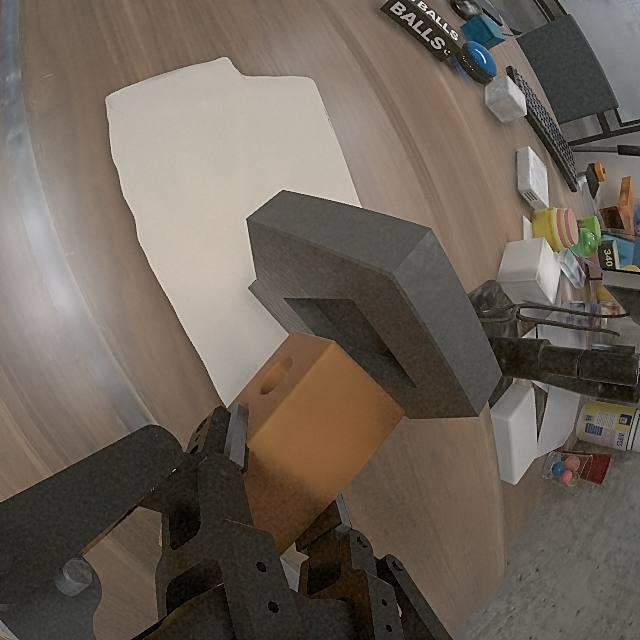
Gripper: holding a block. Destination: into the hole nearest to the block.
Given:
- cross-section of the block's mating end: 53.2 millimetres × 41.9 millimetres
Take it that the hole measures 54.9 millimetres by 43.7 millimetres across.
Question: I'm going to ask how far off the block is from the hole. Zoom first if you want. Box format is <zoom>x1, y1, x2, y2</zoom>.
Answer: <zoom>180, 250, 490, 560</zoom>
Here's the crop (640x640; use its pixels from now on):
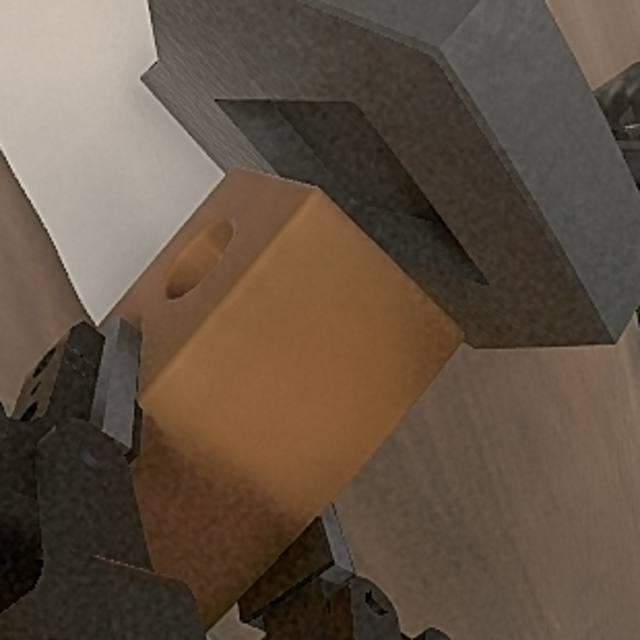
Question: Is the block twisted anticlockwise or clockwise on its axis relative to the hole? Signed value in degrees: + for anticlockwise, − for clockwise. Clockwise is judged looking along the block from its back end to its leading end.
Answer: 7
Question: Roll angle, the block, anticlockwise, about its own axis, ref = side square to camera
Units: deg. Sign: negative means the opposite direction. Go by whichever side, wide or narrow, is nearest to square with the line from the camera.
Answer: -25
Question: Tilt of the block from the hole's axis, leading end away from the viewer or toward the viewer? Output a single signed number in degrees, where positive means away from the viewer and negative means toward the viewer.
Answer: -5
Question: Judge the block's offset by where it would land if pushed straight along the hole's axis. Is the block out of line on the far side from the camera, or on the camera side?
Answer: On the far side from the camera, 10.9 mm.
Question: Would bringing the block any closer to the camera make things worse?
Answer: No
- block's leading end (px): (339, 240)
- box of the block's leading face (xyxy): [234, 163, 470, 334]
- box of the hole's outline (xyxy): [212, 99, 492, 287]
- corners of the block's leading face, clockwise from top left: (234, 163), (320, 184), (470, 334), (350, 274)
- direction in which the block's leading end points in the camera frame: [0.65, -0.73, 0.20]
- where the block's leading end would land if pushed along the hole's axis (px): (356, 220)
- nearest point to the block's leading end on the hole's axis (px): (319, 205)
